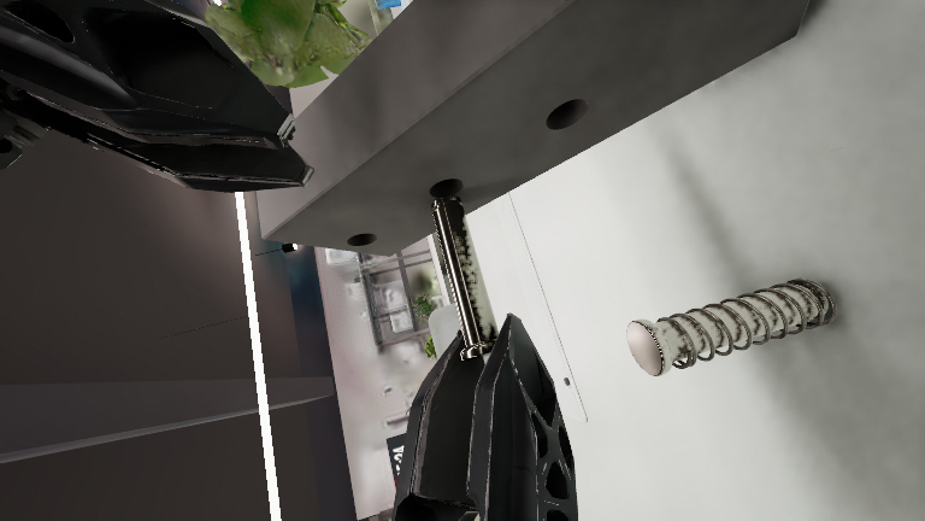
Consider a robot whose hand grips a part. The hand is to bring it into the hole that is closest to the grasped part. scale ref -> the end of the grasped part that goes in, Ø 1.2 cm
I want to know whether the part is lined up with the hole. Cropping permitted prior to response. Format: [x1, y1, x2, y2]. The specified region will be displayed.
[370, 150, 530, 310]
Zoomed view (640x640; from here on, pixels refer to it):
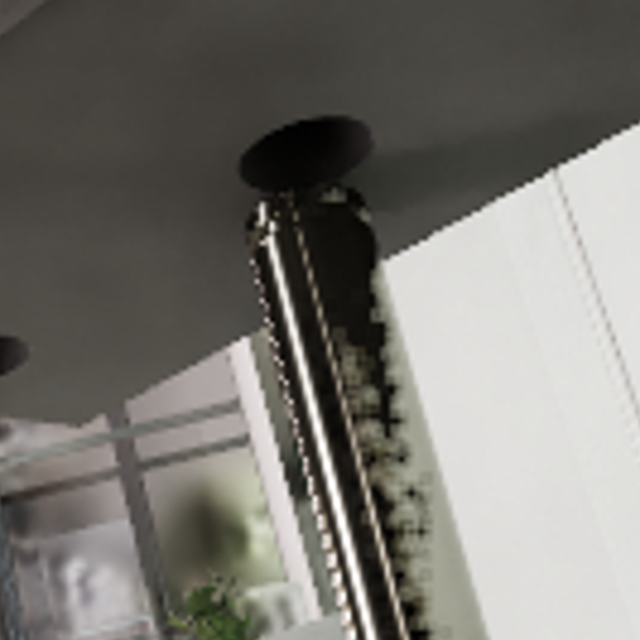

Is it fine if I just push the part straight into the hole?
No. Move the part 1.8 mm right and 8.1 mm toward the camera. Then slide it straight in.
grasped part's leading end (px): (303, 213)
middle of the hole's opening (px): (306, 155)
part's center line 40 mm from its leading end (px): (411, 611)
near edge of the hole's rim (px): (297, 121)
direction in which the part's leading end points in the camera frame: [-0.25, -0.92, 0.30]
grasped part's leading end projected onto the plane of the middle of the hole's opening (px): (299, 199)
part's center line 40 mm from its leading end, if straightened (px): (417, 612)
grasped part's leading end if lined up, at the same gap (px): (310, 170)
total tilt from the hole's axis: 2°
